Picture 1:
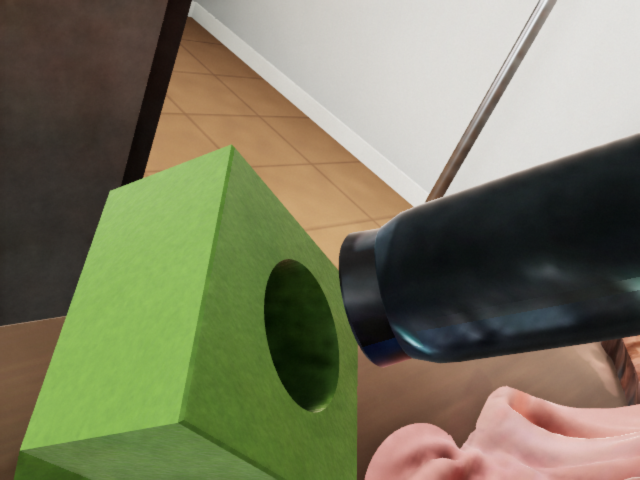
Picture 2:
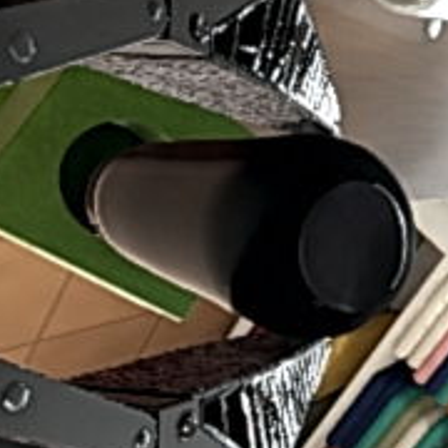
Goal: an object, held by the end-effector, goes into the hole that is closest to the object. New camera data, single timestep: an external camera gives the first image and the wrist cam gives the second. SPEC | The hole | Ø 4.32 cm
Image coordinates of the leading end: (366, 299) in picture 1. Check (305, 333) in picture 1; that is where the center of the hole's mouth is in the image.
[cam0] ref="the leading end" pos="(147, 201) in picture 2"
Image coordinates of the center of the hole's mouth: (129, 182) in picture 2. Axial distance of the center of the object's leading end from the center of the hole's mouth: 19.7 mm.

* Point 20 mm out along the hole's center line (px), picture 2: (151, 185)
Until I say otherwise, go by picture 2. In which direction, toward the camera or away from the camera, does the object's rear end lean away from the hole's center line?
Toward
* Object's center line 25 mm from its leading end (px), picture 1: (456, 278)
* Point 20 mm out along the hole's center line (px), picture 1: (370, 318)
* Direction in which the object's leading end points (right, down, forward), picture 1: [-0.90, 0.26, 0.36]
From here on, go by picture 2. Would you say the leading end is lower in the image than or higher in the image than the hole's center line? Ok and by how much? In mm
Lower, 5.4 mm
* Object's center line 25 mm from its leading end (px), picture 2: (175, 207)
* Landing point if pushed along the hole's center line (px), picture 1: (302, 314)
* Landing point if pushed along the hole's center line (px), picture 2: (126, 197)
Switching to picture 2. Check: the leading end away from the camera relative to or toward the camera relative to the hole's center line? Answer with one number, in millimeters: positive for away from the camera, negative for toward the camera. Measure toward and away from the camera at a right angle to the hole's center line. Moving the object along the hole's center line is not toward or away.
-0.1
